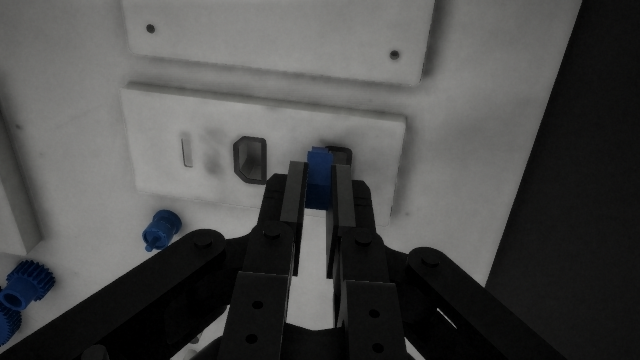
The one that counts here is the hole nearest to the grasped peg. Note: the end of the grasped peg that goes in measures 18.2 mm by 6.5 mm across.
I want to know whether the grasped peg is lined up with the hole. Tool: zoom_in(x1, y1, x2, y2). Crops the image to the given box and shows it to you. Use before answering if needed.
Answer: zoom_in(250, 70, 410, 230)
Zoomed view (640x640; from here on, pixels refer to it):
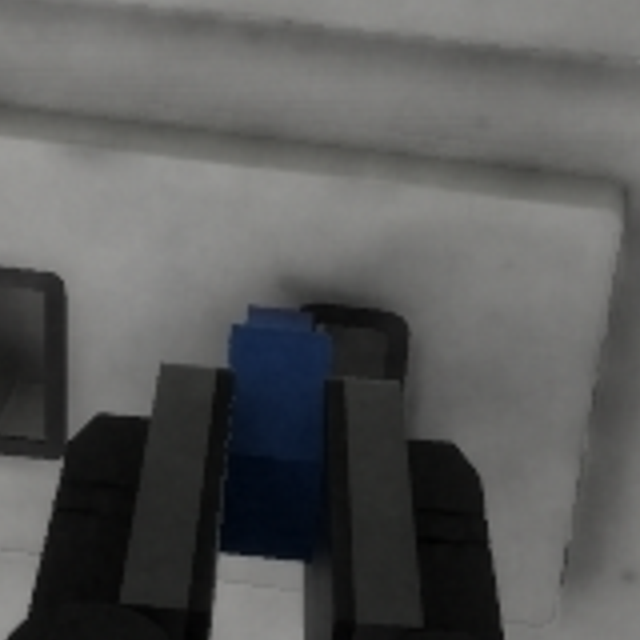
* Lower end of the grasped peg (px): (270,393)
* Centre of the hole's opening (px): (344,408)
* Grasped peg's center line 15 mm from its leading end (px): (269,454)
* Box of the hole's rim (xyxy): [302, 321, 389, 490]
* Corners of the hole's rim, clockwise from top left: (315,321), (389,331), (372,490), (302,480)
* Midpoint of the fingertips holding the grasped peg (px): (270,502)
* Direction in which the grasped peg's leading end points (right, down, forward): [0.00, -0.40, 0.92]
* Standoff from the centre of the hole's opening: 6.5 mm
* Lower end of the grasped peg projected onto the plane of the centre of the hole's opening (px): (280,361)
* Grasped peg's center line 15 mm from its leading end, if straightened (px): (245,474)
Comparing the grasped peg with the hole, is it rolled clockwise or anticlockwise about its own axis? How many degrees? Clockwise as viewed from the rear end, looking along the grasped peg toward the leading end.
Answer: Clockwise, 2°
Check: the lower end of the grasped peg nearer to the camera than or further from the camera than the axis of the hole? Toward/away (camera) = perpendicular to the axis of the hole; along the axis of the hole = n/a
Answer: Nearer
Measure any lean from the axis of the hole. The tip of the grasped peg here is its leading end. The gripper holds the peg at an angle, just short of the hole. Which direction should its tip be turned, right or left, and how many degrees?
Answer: Right, 6 degrees
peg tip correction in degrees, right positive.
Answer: 6
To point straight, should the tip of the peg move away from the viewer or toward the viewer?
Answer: toward
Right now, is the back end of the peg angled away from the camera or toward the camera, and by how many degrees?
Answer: Toward the camera, 10 degrees
